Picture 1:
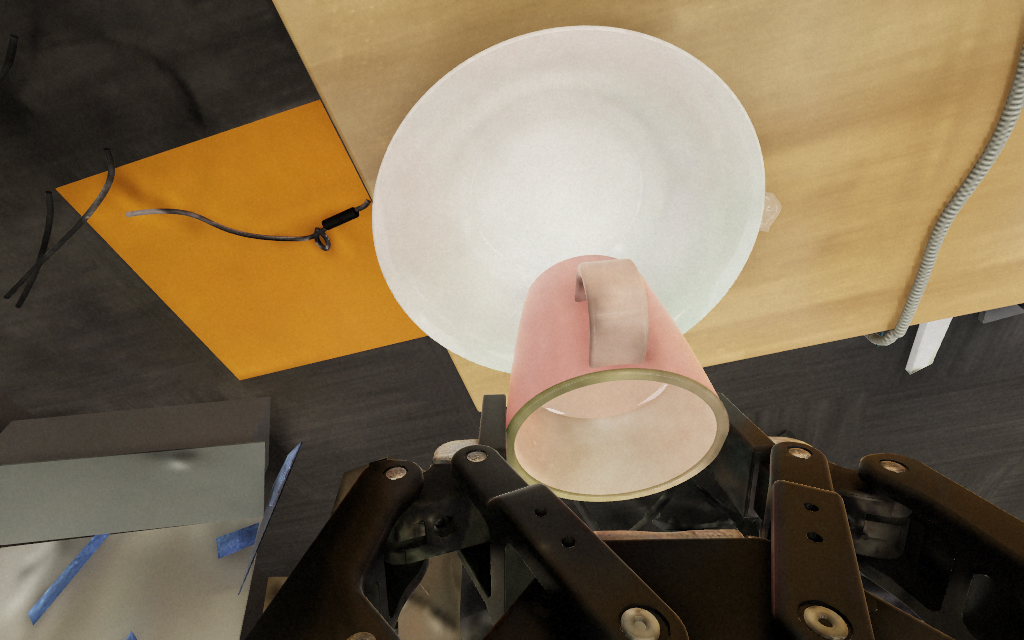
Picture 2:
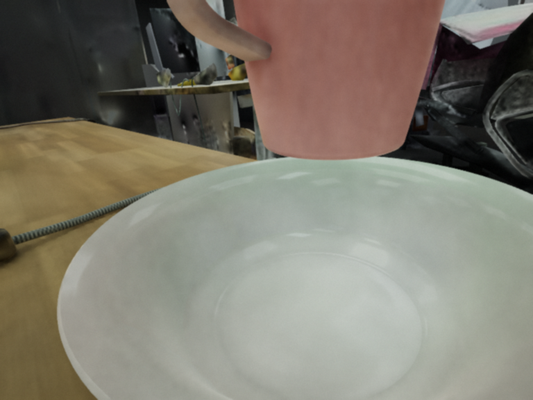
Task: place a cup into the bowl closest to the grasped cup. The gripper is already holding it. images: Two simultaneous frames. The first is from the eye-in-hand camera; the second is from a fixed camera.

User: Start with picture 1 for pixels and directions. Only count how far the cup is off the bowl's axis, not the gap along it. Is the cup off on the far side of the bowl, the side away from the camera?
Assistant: Yes

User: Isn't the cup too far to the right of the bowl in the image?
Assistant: Yes
